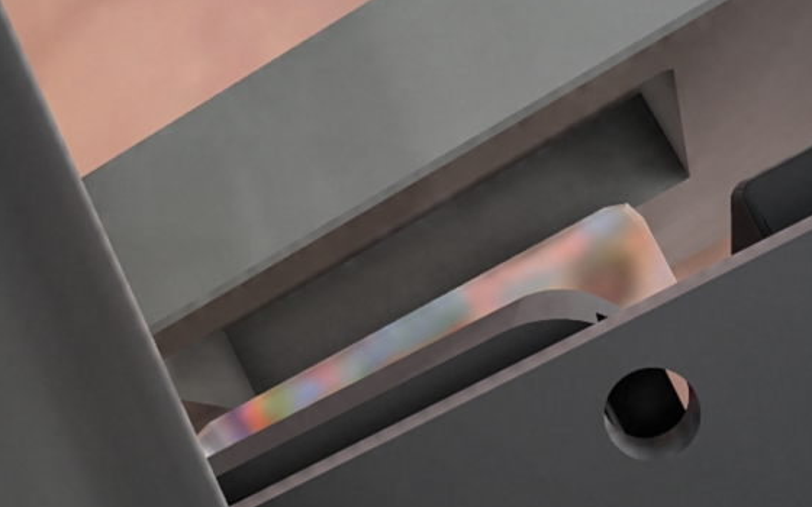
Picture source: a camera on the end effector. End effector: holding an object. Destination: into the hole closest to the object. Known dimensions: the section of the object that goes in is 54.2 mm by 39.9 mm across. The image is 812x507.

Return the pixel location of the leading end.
(440, 348)
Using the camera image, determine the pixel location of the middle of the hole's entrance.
(432, 271)
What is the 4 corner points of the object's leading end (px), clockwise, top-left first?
(186, 432), (622, 191), (655, 277), (303, 466)
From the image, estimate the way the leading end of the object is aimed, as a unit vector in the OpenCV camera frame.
[-0.42, -0.87, 0.26]
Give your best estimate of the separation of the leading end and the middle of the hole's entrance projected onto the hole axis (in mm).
2.3 mm
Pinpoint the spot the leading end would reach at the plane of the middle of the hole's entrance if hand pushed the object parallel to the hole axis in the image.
(431, 331)
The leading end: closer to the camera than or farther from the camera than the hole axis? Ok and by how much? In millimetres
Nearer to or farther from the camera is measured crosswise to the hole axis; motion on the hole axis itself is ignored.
farther, 26.0 mm
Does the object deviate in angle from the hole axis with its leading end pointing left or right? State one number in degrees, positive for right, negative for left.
0.8
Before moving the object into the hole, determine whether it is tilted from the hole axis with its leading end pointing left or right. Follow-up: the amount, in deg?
right, 0.8°
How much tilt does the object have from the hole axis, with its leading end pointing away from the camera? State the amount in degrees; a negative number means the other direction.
4.0
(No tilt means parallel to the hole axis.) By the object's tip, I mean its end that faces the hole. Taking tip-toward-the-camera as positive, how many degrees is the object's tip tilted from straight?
-4.0 degrees
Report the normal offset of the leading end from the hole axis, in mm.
26.2 mm
